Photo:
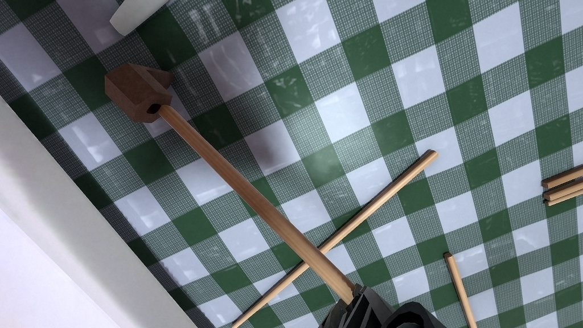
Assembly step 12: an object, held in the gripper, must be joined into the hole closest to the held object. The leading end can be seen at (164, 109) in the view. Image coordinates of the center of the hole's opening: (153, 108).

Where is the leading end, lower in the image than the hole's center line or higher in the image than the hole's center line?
higher
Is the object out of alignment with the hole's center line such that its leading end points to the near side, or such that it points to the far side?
far side
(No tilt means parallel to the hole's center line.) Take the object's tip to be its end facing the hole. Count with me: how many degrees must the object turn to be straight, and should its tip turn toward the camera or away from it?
16 degrees, toward the camera.
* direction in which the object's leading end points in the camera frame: [-0.73, -0.63, 0.28]
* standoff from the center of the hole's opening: 3.7 mm
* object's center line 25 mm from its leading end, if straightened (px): (198, 144)
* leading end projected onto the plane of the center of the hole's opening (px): (159, 104)
